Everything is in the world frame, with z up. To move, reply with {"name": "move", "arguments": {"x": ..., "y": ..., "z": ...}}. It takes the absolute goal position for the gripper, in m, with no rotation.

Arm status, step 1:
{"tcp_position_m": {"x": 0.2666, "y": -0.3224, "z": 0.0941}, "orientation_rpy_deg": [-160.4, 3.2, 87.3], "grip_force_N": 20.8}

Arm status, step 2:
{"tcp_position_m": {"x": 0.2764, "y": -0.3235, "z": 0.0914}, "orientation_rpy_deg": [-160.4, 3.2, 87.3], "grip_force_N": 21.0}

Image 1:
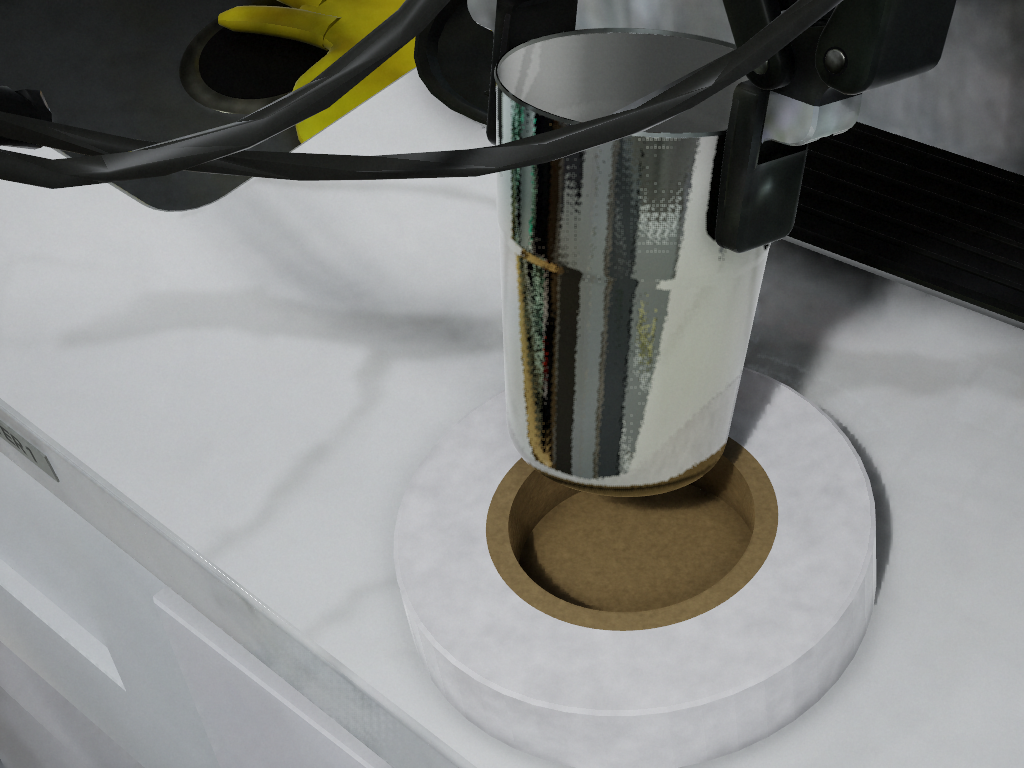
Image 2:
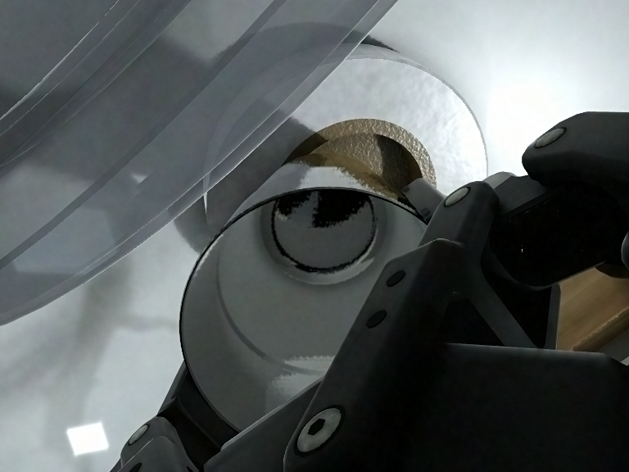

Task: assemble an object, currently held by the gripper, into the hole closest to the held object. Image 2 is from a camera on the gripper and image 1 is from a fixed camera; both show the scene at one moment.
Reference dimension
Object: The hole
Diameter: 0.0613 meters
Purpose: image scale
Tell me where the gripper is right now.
{"x": 0.2764, "y": -0.3235, "z": 0.0914}
